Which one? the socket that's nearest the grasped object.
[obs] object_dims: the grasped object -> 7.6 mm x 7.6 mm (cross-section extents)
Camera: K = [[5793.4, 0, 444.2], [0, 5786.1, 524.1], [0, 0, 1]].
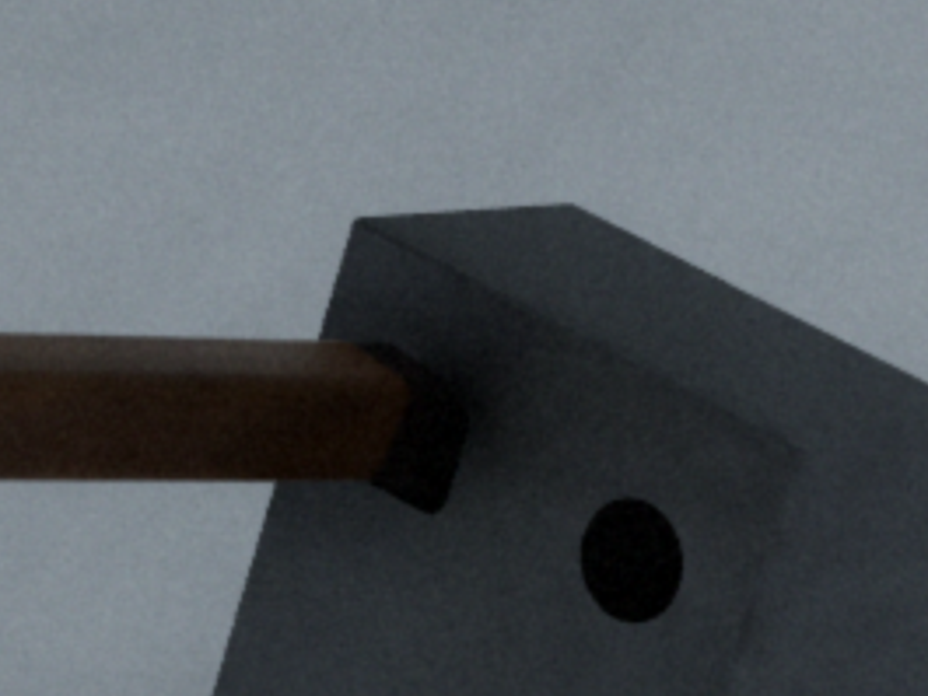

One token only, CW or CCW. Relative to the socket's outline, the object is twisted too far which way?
CW
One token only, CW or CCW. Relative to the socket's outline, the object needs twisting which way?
CCW
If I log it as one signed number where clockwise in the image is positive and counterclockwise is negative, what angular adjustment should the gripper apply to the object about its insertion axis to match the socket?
-4.6°
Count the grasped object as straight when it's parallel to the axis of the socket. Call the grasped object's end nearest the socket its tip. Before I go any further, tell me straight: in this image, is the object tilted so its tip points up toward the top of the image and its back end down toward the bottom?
No
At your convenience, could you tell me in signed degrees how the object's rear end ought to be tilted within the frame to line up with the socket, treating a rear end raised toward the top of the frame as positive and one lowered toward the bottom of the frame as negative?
-4.2°
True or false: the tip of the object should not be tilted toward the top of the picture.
False
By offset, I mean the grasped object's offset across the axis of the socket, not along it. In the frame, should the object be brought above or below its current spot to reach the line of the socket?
Below
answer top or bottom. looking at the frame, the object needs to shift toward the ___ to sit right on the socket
bottom
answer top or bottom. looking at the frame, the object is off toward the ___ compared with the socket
top
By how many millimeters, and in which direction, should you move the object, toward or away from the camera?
1.0 mm away from the camera
